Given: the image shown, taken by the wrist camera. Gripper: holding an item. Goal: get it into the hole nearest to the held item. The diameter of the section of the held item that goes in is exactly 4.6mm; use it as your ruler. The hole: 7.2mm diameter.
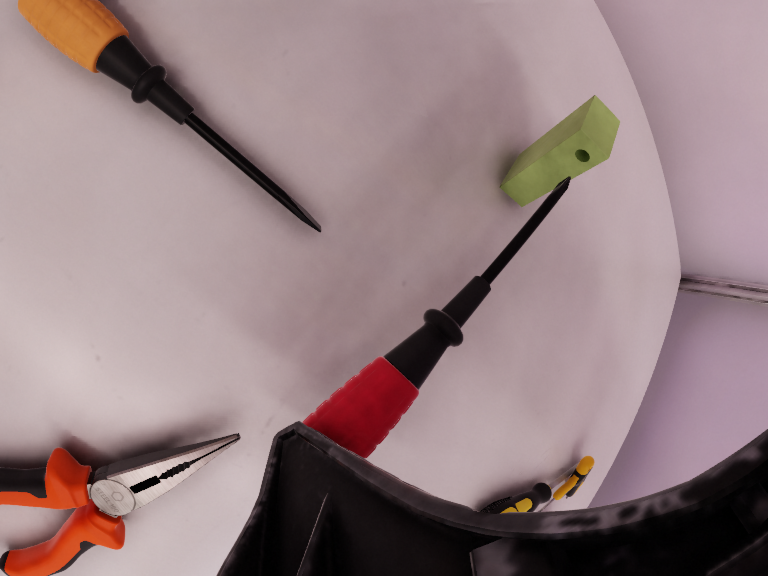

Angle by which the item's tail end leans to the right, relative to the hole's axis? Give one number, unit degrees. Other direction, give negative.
-9
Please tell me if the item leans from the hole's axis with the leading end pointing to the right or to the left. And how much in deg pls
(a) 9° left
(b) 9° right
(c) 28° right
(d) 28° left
b
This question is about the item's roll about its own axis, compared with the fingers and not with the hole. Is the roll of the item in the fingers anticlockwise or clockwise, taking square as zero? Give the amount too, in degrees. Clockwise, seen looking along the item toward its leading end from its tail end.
Can't tell exactly from this view: probably between 7° clockwise and 25° anticlockwise. I'd look again from closer, or from another side.
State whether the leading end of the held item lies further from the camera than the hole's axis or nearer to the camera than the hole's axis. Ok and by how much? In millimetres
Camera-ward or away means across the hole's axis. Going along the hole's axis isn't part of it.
4.0 mm further
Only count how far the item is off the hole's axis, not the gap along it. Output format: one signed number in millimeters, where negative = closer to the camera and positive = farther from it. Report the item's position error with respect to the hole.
4.0
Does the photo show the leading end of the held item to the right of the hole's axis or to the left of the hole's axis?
left
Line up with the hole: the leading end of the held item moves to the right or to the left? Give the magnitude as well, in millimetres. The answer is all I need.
1.4 mm right
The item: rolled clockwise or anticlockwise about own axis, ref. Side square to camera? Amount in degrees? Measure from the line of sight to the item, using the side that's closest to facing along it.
Hard to tell from this view: somewhere between 57° clockwise and 25° clockwise. I'd look again from closer, or from another side.
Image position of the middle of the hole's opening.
[582, 155]
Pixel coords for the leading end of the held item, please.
[569, 177]
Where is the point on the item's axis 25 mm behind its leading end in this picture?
[542, 211]
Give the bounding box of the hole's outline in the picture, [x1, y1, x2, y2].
[575, 149, 589, 162]
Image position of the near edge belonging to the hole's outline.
[584, 150]
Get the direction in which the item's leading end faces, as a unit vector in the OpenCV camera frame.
[0.69, -0.70, 0.18]
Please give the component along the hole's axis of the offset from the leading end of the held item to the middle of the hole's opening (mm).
12.6
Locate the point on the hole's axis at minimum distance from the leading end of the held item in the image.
[575, 173]
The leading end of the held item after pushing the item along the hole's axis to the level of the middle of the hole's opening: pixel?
[577, 160]
